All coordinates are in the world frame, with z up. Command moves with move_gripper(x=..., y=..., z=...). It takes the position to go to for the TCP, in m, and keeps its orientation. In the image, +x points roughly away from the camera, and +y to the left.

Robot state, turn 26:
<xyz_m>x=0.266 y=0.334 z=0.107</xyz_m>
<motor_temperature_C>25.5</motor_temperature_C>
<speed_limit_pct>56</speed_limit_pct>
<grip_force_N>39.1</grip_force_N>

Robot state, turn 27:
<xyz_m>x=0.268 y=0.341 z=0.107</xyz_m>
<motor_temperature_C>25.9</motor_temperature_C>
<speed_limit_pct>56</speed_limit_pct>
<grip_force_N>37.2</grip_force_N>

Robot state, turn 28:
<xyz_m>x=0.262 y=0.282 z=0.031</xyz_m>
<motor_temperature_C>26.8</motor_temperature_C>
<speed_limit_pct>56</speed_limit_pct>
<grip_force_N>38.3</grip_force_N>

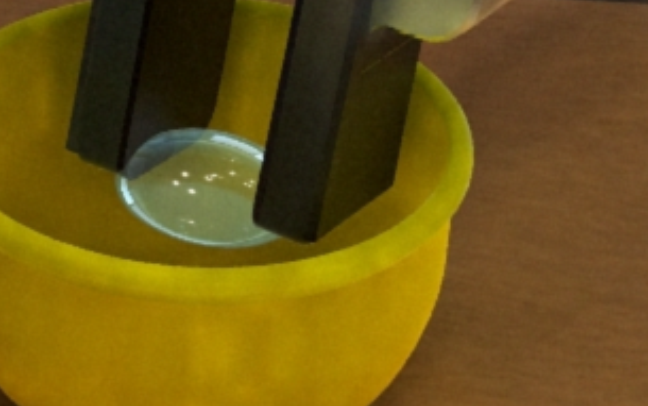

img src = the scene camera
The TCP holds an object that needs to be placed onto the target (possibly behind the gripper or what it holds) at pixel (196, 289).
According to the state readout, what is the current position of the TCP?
x=0.262 y=0.282 z=0.031
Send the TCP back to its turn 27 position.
move_gripper(x=0.268, y=0.341, z=0.107)
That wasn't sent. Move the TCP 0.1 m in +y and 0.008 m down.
move_gripper(x=0.262, y=0.382, z=0.023)
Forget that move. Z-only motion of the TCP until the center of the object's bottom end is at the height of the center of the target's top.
move_gripper(x=0.262, y=0.282, z=0.021)
